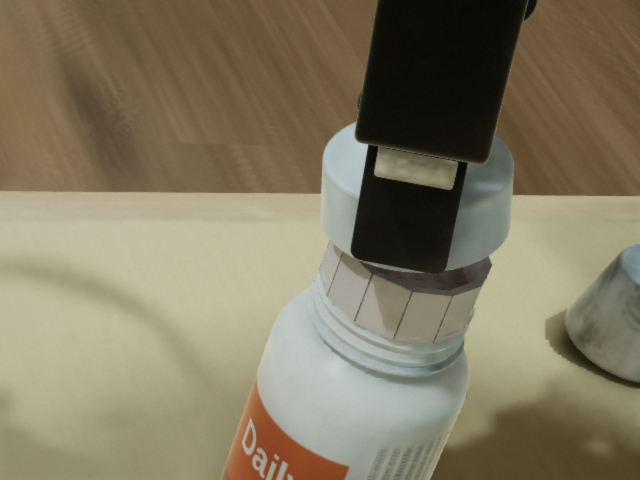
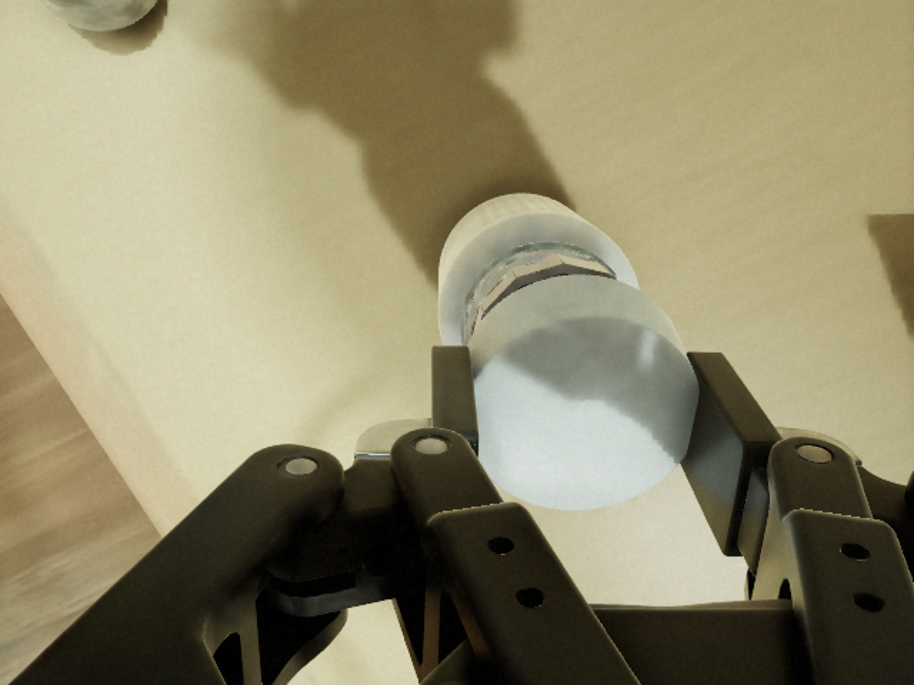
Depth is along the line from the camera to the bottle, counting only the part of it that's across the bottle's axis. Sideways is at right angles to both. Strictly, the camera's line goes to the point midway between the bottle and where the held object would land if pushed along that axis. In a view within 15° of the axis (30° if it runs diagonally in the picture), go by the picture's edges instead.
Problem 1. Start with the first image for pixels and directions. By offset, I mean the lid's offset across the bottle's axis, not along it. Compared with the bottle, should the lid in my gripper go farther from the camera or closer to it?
It should go farther from the camera.
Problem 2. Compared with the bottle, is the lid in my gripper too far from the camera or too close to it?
It's too close to the camera.
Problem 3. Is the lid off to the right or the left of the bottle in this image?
The left
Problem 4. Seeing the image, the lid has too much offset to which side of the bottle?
The left
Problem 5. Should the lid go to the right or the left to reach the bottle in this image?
The right
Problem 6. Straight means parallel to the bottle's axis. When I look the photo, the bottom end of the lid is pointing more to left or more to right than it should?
right
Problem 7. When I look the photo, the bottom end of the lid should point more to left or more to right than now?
left
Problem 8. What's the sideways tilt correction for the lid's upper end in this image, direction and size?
Right, 15.5°
